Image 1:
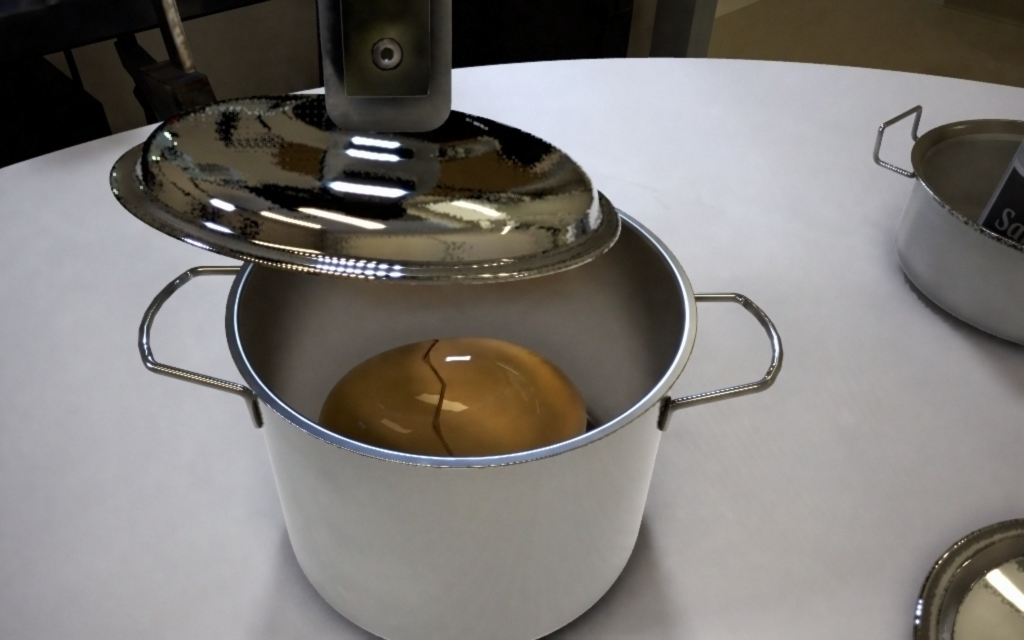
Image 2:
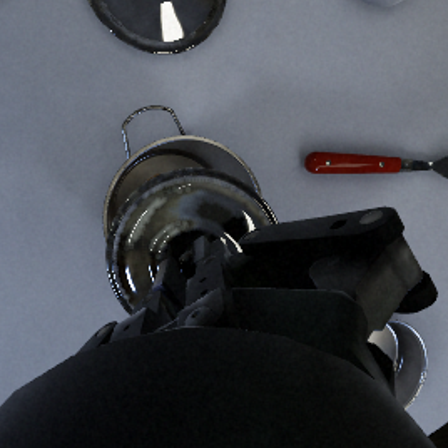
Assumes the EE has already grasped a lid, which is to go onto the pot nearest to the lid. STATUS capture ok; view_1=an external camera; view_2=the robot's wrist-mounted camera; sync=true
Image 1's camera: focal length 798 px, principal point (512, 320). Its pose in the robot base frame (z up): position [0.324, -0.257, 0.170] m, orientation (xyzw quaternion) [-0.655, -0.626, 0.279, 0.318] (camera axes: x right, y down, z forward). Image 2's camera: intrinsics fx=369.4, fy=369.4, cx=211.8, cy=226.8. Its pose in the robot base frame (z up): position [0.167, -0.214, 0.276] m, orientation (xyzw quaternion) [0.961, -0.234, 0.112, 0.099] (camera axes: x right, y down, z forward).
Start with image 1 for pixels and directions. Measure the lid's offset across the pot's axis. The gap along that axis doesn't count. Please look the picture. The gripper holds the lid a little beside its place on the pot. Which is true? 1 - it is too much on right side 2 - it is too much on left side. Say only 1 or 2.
2
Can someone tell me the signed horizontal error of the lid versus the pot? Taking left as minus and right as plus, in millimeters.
-16 mm
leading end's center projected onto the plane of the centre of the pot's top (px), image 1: (387, 263)
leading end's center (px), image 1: (380, 184)
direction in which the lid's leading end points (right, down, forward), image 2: [0.01, -0.14, 0.99]
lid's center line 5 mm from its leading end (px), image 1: (382, 159)
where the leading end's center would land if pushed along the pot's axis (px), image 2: (188, 251)
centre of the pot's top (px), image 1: (465, 286)
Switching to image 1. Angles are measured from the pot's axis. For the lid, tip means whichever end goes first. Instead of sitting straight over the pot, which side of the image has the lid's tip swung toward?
Left
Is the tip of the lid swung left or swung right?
It's swung left.
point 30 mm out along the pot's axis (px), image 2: (200, 227)
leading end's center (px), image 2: (195, 258)
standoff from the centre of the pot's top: 19 mm
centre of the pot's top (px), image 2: (188, 219)
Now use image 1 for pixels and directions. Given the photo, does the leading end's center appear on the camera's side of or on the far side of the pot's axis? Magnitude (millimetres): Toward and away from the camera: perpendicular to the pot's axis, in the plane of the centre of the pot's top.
far side, 9 mm
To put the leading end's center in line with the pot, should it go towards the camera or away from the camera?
towards
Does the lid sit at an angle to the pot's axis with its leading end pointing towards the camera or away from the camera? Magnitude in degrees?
towards, 13.6 degrees
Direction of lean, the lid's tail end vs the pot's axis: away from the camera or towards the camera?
away
